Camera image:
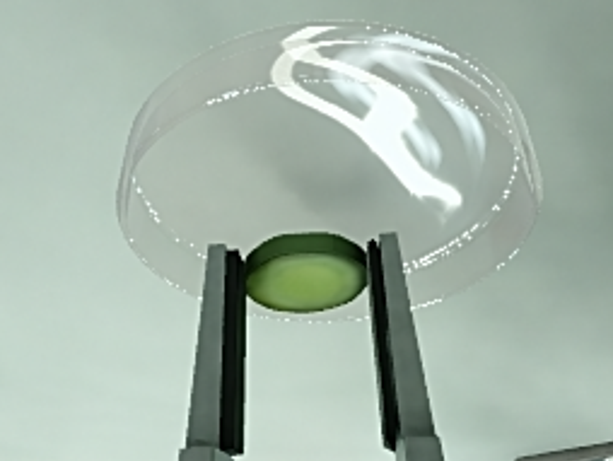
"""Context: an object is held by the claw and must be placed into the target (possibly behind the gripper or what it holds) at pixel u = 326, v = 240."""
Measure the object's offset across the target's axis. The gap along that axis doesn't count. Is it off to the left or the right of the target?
left
